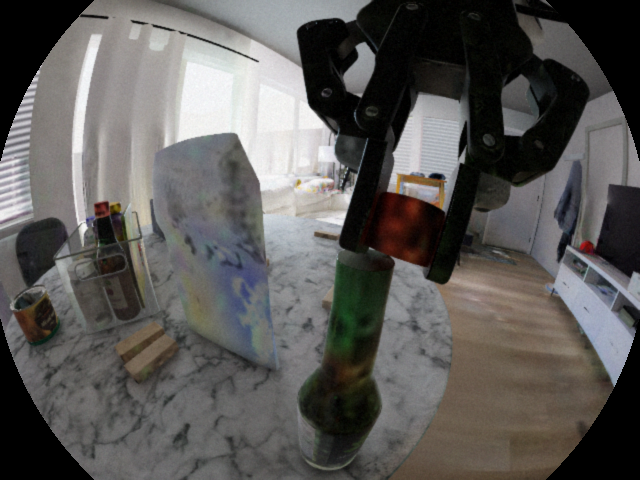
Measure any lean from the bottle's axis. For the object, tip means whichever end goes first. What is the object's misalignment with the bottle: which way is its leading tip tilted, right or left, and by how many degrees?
Left, 10 degrees

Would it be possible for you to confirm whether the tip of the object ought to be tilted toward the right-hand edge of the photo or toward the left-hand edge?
It ought to be tilted toward the right-hand edge.

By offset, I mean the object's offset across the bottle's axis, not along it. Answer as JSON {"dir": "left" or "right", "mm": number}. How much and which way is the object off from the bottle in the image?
{"dir": "right", "mm": 11}

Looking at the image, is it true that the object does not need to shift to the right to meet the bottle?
Yes

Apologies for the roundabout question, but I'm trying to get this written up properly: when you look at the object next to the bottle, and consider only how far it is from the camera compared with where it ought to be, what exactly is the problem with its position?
It's too close to the camera

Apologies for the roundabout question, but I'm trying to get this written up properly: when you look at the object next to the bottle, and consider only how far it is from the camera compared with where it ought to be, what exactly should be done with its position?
Move it farther from the camera

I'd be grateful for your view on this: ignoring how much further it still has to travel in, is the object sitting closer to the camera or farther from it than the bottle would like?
closer

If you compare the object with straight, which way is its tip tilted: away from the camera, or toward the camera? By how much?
Toward the camera, 15 degrees
